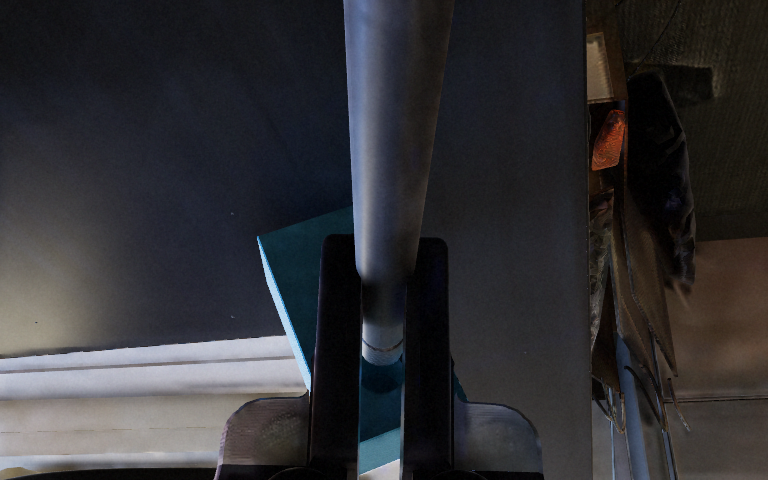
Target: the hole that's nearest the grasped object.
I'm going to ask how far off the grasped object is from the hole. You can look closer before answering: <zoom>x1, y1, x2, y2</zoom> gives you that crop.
<zoom>300, 230, 490, 420</zoom>
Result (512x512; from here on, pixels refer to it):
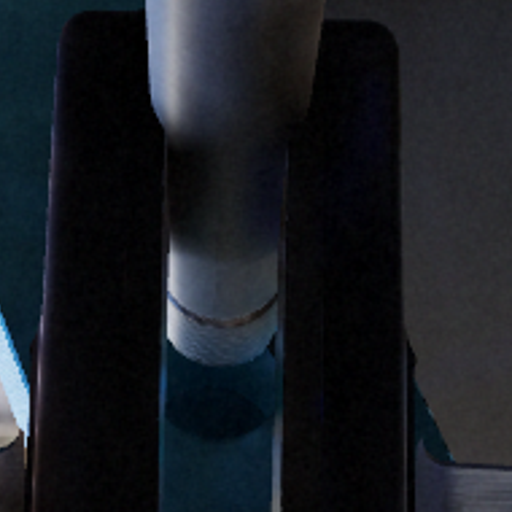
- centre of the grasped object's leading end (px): [218, 315]
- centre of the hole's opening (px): [215, 380]
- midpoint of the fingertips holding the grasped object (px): [228, 95]
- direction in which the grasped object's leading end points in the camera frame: [-0.02, 0.37, 0.93]
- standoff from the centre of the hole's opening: 5.9 mm
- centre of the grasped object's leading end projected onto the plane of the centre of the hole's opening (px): [217, 344]
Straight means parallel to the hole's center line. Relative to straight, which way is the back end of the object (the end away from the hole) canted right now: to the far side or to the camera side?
Camera side
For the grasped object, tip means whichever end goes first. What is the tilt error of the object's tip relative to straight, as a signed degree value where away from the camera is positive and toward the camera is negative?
+9°
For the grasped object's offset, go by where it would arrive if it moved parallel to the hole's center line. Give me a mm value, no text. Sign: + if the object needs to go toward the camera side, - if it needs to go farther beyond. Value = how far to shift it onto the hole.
3.1
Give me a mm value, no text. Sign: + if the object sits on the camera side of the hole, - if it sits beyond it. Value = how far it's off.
-3.1
